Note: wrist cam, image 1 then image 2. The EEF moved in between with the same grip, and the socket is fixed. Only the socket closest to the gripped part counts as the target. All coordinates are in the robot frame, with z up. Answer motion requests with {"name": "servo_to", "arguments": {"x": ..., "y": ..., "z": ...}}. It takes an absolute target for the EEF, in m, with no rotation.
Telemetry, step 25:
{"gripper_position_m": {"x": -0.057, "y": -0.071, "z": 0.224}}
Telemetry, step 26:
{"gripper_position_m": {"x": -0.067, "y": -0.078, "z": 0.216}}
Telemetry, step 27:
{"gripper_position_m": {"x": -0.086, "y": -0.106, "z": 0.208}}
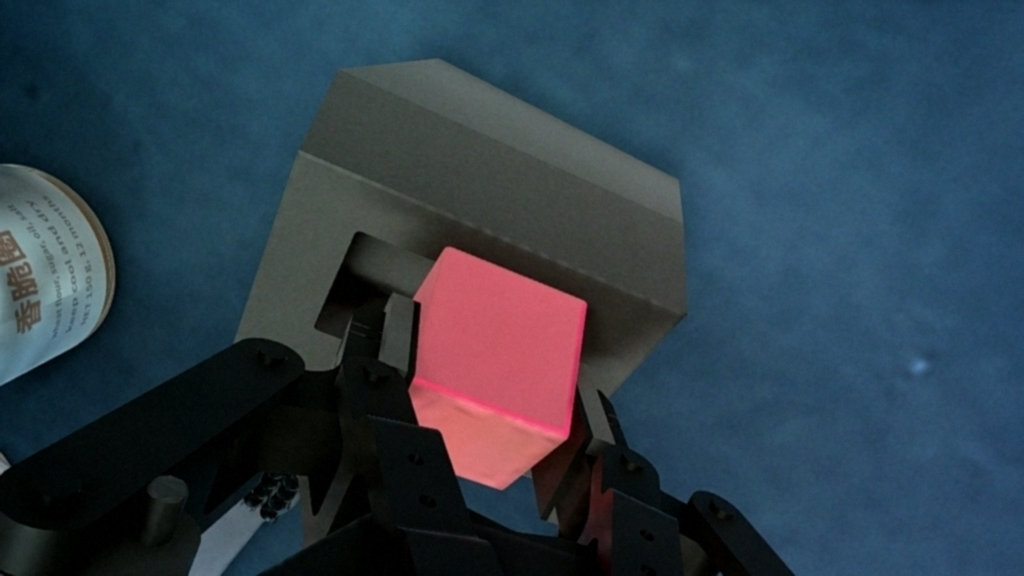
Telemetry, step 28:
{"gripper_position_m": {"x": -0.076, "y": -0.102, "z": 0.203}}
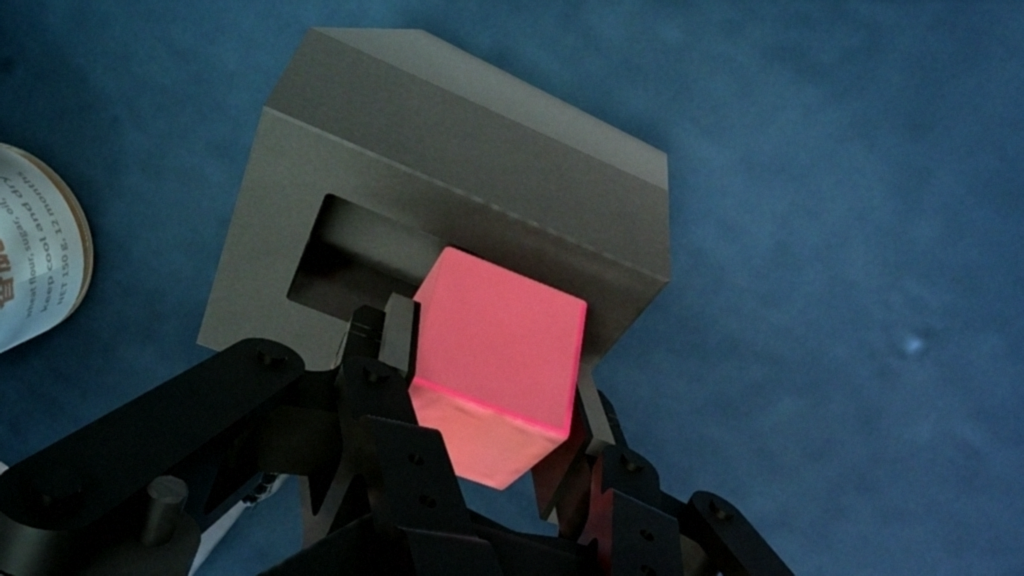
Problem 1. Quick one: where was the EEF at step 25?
{"x": -0.057, "y": -0.071, "z": 0.224}

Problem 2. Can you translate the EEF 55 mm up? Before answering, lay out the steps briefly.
Now at {"x": -0.076, "y": -0.102, "z": 0.203}
Move by {"x": 0.000, "y": 0.000, "z": 0.055}
x: -0.076 + 0.000 = -0.076
y: -0.102 + 0.000 = -0.102
z: 0.203 + 0.055 = 0.258
So: {"name": "servo_to", "arguments": {"x": -0.076, "y": -0.102, "z": 0.258}}
